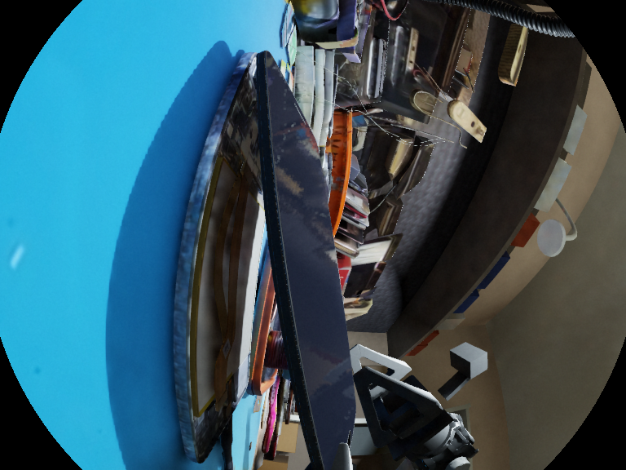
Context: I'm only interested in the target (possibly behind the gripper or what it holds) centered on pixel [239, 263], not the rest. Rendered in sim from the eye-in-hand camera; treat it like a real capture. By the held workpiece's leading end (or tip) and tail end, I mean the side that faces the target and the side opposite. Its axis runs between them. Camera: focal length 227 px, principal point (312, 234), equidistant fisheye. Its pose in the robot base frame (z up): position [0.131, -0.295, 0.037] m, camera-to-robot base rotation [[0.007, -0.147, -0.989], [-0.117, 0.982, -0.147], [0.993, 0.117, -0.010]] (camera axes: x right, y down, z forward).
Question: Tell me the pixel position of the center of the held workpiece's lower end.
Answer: (316, 293)

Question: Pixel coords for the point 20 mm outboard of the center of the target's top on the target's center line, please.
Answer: (285, 270)

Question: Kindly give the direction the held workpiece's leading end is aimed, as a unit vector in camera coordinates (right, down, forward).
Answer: [-0.96, 0.17, 0.22]

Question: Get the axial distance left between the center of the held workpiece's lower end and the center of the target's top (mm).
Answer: 33.4 mm

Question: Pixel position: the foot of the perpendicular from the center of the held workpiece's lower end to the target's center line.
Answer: (318, 274)

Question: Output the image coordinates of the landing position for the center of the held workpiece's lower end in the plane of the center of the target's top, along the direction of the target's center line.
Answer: (230, 281)

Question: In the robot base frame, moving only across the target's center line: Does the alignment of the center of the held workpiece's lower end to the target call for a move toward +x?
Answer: no

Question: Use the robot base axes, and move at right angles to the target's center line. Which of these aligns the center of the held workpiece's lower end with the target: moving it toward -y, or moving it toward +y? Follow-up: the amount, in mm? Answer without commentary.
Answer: -y, 6.9 mm

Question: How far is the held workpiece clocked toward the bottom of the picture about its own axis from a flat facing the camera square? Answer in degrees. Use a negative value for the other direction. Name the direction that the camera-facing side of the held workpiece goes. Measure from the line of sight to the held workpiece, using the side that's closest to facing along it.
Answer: 7

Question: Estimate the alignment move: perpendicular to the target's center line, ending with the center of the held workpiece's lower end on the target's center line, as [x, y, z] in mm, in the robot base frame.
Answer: [-9.0, -6.9, 0.0]

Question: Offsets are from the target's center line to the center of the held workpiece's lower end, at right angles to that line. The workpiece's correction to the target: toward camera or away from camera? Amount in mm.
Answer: Away from camera, 8.6 mm.

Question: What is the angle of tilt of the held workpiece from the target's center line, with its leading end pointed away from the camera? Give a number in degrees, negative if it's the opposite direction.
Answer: 16

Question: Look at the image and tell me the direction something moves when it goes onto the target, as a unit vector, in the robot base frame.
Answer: [0.00, 0.00, -1.00]

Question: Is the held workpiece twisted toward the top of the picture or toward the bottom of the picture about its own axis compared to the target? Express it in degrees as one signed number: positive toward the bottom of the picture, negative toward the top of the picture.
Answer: 3

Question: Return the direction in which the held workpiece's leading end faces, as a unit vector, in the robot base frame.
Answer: [-0.25, 0.25, -0.94]

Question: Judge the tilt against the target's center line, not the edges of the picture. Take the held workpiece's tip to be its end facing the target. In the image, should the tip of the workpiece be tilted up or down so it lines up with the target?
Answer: up

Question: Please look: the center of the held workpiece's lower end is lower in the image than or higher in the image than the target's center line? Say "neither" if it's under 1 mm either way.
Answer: lower

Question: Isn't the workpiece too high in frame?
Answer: No
